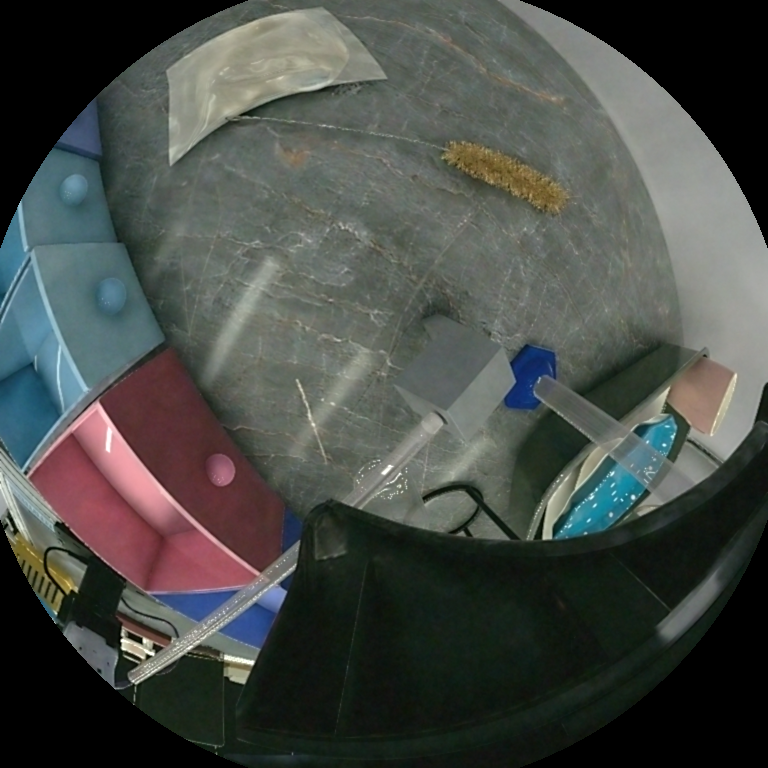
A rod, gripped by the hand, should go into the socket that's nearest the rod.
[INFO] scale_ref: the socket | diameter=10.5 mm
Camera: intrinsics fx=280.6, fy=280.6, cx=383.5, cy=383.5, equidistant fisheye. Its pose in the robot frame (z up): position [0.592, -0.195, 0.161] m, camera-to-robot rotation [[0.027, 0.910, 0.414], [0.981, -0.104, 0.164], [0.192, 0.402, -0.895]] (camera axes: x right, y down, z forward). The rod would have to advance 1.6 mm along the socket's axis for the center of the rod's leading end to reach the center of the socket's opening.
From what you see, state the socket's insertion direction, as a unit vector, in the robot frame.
[-0.54, 0.79, -0.31]
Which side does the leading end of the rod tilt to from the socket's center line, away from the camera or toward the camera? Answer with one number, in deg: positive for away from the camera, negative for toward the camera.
12
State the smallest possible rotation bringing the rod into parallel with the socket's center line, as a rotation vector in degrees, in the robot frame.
[6, 7, 7]
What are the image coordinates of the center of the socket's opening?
(438, 416)
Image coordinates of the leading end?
(436, 419)
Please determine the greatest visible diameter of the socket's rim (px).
26 px
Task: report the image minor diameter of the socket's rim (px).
6 px
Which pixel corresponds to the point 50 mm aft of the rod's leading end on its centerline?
(345, 510)
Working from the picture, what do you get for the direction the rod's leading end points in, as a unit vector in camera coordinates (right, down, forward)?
[0.69, -0.62, 0.37]
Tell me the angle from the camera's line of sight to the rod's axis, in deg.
65°
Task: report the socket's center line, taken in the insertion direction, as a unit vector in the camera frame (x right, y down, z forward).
[0.70, -0.69, 0.18]
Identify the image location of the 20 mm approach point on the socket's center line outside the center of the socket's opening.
(404, 452)
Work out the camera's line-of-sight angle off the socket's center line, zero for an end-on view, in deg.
77°
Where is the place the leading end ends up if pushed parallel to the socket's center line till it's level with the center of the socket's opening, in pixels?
(438, 416)
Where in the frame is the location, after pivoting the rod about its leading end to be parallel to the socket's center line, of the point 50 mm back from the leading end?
(348, 508)
